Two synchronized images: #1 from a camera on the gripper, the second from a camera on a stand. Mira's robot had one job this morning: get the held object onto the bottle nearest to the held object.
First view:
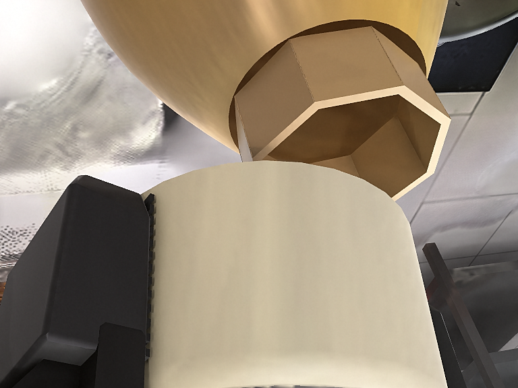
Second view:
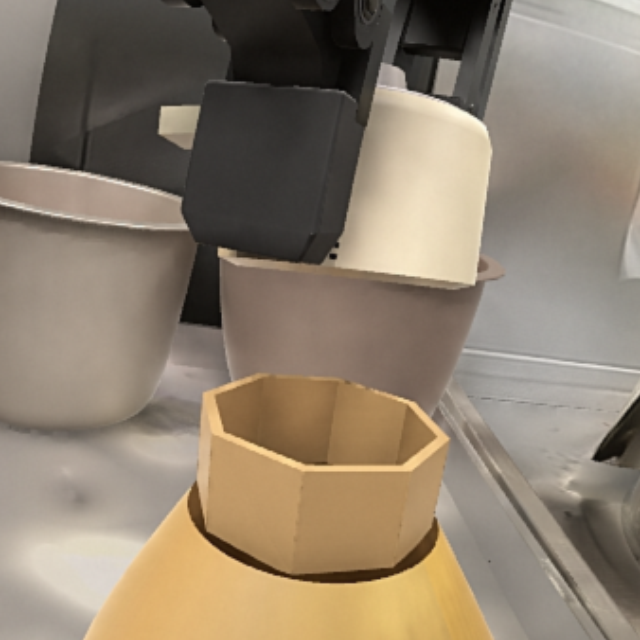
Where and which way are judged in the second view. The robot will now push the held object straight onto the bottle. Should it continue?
No. Tilt the held object's tail end 2 deg right and 10 deg towards the camera, pivoting on its leading end. Move the held object 17.7 mm towards the camera. Then slide it straight on.
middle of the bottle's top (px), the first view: [350, 166]
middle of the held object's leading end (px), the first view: [259, 250]
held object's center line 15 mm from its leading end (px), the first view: [264, 366]
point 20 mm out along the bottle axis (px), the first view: [398, 281]
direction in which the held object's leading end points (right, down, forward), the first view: [-0.04, -0.79, 0.62]
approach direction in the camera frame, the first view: [-0.22, -0.77, 0.60]
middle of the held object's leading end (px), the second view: [345, 278]
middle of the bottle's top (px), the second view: [324, 416]
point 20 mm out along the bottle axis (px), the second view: [349, 256]
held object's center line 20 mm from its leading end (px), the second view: [365, 141]
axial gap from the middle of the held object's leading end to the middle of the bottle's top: 14.2 mm
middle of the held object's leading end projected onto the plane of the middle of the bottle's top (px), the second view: [330, 372]
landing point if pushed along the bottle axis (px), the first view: [236, 165]
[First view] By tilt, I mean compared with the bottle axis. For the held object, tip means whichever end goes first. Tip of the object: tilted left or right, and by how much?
Right by 10°
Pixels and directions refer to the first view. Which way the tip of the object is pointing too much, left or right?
It points too much to the right.
